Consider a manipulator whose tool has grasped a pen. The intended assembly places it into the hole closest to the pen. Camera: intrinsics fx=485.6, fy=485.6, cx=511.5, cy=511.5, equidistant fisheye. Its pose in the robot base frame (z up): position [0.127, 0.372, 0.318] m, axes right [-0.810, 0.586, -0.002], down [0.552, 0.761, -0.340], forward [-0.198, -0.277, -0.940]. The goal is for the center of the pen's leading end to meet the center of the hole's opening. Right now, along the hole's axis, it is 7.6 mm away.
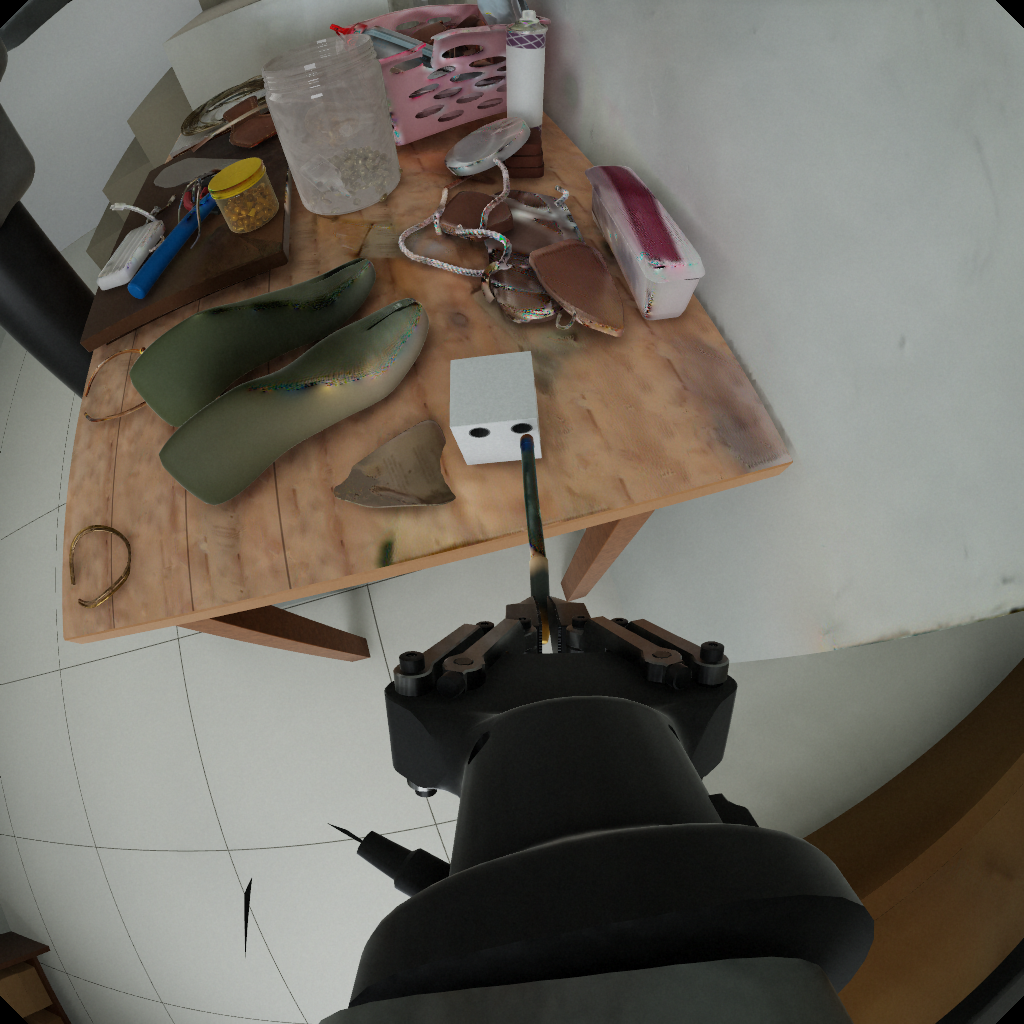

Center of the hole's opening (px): (521,428)
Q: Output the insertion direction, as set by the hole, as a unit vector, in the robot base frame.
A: [-0.54, -0.84, 0.00]
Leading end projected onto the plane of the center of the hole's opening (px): (525,426)
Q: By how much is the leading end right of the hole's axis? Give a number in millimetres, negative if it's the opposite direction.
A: 3
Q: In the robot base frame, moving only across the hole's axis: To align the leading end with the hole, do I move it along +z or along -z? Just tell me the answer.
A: -z
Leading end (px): (526,437)
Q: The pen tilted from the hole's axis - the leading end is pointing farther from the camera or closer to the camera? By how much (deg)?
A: Farther, 18.2°
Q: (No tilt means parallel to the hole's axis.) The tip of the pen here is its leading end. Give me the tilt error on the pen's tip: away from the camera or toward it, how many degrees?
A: Away from the camera, 18.2°
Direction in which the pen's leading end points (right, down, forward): [-0.04, -0.79, 0.62]
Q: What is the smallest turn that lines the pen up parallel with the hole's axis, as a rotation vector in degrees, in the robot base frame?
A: [-15, 10, 1]
